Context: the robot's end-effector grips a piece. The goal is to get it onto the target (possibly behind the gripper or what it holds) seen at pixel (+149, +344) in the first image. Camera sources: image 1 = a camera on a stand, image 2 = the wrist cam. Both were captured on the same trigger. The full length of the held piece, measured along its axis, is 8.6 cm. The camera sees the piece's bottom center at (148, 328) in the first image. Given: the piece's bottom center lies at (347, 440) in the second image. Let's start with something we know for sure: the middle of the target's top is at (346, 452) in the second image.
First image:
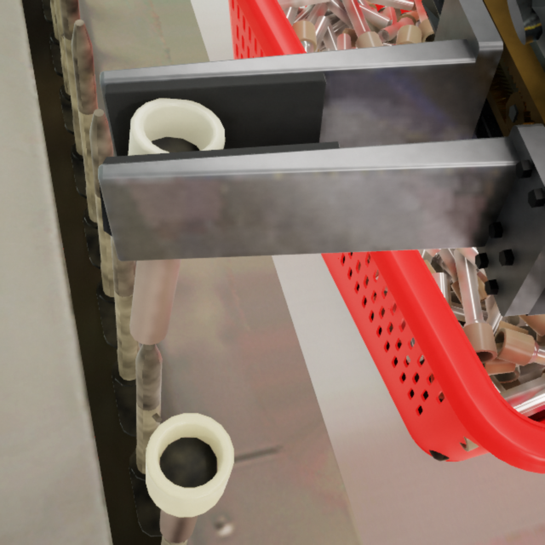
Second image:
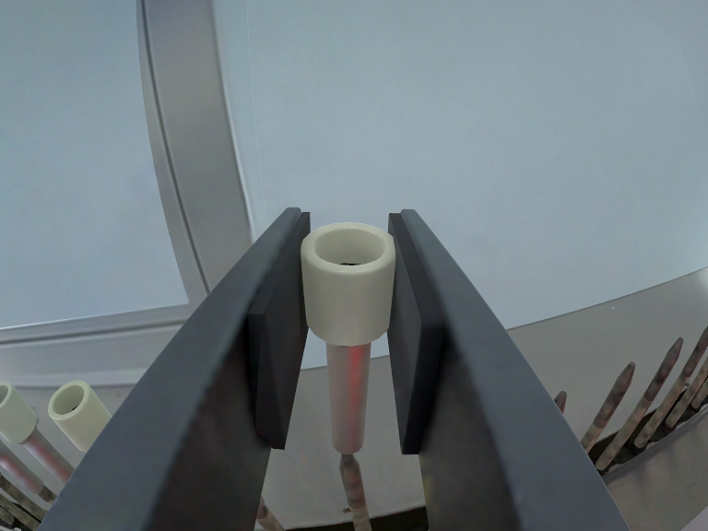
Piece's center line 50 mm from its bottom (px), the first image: (163, 230)
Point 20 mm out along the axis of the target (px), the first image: (149, 317)
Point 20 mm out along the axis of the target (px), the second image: (340, 425)
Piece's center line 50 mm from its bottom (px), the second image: (348, 357)
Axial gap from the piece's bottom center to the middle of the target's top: 9.2 mm
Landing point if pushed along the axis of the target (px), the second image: (349, 452)
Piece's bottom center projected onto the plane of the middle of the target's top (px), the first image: (148, 340)

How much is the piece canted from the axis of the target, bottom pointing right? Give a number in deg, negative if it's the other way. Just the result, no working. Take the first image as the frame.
-4

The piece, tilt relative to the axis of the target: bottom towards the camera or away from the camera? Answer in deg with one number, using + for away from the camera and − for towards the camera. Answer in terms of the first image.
-6

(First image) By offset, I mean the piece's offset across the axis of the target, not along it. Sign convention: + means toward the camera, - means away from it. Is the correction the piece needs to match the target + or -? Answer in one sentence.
The correction is +.

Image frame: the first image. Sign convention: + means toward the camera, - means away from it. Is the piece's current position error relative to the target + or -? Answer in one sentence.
The error is -.
